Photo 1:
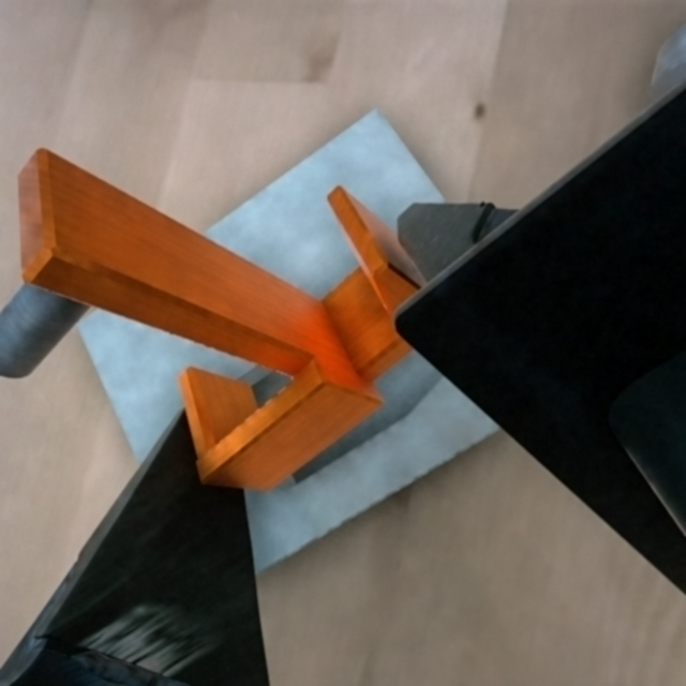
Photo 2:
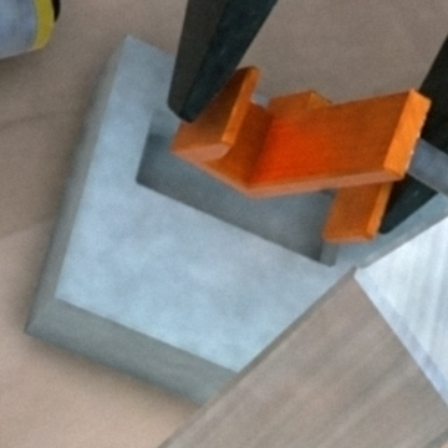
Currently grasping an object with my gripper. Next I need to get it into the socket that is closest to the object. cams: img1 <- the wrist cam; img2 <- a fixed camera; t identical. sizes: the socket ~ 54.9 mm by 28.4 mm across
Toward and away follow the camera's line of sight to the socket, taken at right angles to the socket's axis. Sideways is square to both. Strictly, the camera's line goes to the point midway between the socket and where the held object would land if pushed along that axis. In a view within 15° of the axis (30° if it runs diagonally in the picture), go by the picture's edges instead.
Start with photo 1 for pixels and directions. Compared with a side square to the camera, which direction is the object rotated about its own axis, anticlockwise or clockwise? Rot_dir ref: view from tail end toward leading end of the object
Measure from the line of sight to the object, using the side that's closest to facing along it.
Clockwise
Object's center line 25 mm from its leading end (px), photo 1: [248, 333]
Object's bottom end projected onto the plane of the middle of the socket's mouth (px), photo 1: [353, 376]
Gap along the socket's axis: 13 mm
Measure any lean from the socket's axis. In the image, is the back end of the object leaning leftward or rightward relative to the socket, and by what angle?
Leftward, 21.4°
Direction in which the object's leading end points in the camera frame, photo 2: [-0.56, 0.01, 0.83]
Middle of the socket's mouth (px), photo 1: [352, 374]
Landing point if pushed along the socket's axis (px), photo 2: [247, 178]
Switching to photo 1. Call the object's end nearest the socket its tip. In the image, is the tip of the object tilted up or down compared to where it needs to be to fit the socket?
down
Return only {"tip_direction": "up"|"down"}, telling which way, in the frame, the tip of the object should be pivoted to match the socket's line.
{"tip_direction": "up"}
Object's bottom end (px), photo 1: [338, 370]
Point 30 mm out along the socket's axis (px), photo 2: [301, 121]
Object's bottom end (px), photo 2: [270, 153]
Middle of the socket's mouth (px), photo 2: [246, 180]
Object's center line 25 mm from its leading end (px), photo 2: [328, 144]
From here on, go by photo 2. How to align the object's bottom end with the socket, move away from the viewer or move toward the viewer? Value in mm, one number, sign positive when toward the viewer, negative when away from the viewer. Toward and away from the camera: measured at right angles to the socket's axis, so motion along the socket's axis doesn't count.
0
